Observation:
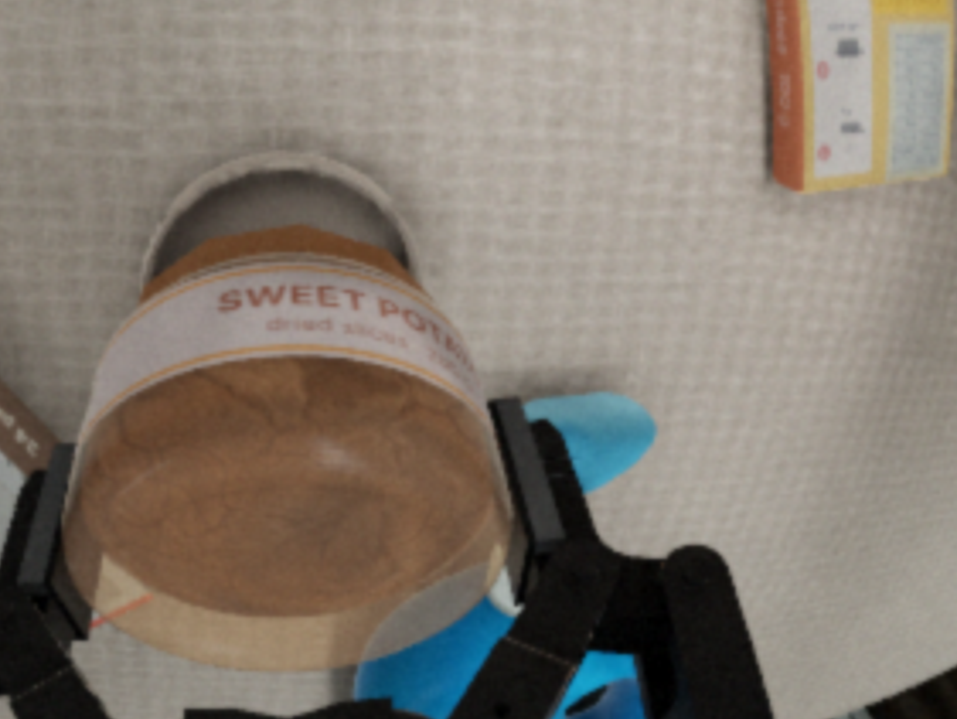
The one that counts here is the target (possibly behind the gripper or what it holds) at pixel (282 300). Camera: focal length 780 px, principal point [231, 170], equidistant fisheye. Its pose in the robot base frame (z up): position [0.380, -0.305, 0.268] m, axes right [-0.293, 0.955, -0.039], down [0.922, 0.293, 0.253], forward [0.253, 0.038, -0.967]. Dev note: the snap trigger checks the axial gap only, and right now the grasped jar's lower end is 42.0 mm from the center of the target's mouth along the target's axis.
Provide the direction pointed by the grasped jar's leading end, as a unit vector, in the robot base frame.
[-0.22, -0.07, -0.97]

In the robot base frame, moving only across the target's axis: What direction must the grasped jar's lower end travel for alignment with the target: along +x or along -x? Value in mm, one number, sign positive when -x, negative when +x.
-3.0

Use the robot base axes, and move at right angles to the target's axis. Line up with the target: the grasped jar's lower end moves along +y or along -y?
+y

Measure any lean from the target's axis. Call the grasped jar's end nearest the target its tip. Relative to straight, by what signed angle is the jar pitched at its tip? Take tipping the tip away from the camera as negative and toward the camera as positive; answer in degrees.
+13°

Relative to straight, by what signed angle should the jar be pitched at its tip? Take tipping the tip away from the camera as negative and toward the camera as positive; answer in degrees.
-13°

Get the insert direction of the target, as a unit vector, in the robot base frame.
[0.00, 0.00, -1.00]

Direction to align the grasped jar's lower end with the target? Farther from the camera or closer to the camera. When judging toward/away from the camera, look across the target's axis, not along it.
farther

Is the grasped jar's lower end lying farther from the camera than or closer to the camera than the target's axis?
closer

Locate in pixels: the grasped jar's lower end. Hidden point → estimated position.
[284, 360]

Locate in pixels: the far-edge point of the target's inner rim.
[288, 414]

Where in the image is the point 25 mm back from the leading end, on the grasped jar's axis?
[285, 438]

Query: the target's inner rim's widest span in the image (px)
267

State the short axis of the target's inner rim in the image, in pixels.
242

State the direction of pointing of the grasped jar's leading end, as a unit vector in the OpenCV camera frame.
[0.04, -0.47, 0.88]

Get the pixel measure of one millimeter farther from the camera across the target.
3.2

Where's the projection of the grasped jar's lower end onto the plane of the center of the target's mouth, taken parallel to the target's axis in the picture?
[280, 290]
